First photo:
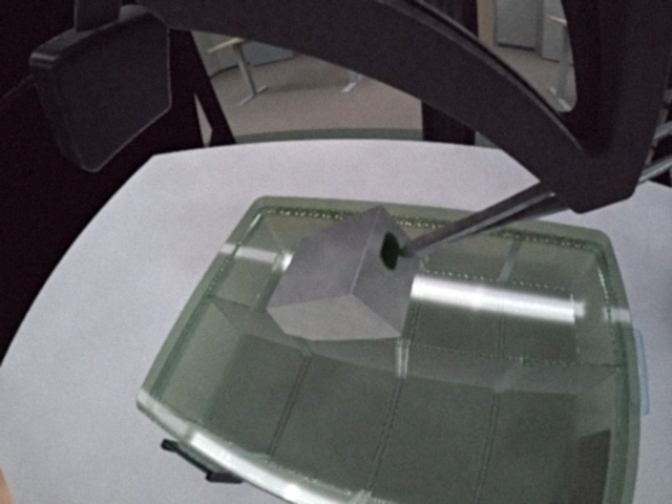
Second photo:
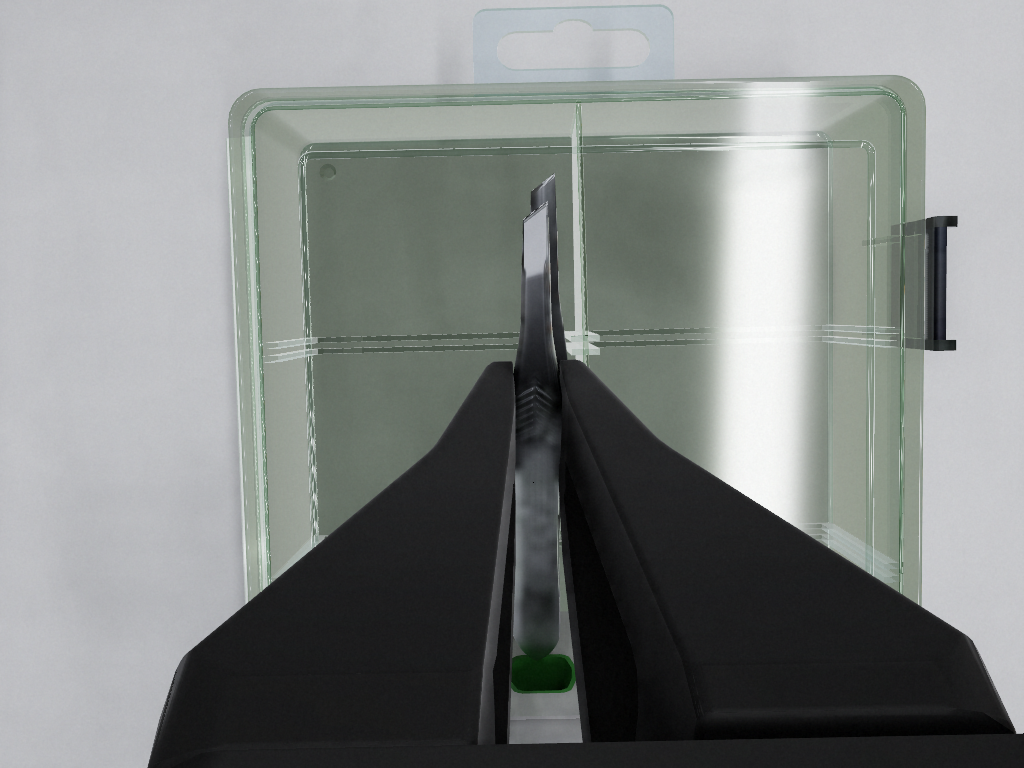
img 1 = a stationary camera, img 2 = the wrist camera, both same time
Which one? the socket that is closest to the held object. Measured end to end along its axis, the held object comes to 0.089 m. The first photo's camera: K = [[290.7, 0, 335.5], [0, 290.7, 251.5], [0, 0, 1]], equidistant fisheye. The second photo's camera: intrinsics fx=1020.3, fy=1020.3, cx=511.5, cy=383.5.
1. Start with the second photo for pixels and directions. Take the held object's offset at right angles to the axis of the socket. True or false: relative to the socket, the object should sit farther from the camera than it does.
False

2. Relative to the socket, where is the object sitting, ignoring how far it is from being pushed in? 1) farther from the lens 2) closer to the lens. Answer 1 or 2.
1

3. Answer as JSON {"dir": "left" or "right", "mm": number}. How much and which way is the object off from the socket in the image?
{"dir": "left", "mm": 0.8}

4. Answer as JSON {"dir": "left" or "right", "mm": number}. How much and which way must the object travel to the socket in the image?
{"dir": "right", "mm": 0.8}

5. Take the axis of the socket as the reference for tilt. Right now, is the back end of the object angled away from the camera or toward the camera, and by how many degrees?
Toward the camera, 4.6 degrees

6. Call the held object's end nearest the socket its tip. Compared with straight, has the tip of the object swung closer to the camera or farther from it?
farther
